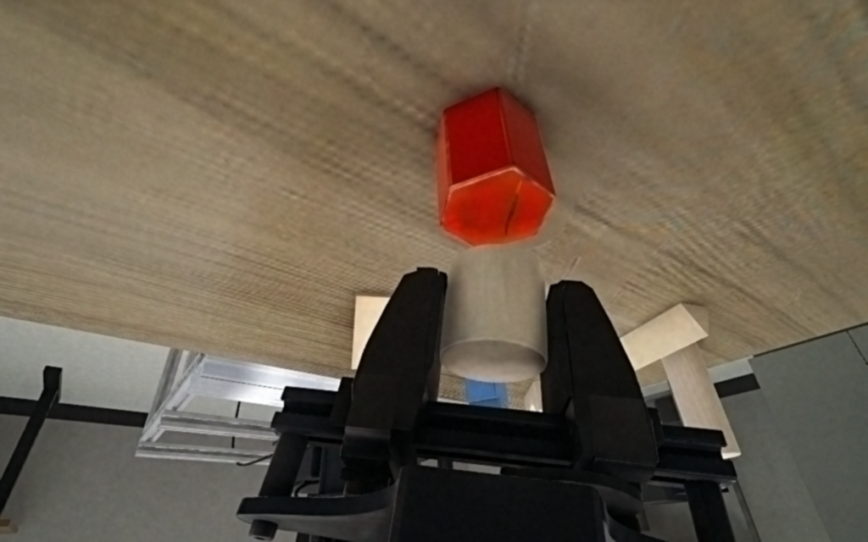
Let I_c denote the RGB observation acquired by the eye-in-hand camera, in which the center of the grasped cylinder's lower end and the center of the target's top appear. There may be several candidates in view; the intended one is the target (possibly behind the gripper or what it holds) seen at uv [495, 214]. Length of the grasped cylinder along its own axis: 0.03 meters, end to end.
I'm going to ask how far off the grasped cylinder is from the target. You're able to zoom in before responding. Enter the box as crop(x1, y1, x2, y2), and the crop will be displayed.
crop(370, 90, 680, 400)
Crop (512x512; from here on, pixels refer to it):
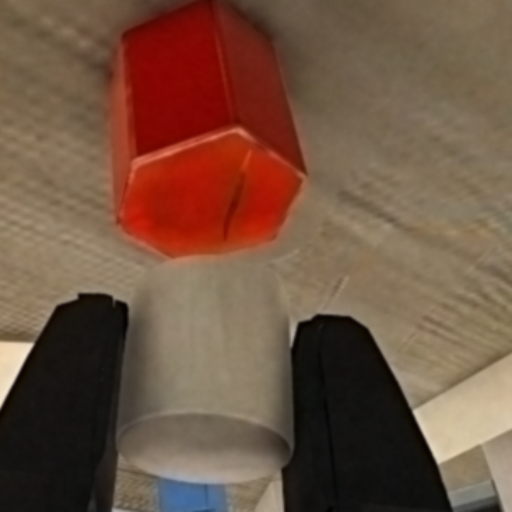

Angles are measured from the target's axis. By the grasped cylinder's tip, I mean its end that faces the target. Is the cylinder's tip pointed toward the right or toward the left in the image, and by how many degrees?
Toward the right, 8.0°

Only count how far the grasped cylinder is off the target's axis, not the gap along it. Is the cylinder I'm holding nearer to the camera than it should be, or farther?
It's nearer than it should be.

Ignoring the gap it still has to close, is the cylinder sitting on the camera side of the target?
Yes

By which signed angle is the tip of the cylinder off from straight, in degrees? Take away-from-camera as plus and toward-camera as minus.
+3.3°

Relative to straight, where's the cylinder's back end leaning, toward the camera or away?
It's leaning toward the camera.

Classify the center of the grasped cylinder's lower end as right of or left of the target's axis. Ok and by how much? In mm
Left, 2.5 mm

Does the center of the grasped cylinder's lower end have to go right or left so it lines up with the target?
Right
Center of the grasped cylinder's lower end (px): [208, 302]
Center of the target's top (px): [207, 205]
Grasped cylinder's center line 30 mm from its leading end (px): [202, 452]
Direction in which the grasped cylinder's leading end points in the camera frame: [0.12, -0.82, 0.56]
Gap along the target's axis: 25.0 mm
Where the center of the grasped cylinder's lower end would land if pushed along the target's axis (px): [194, 200]
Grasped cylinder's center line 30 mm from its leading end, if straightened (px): [228, 455]
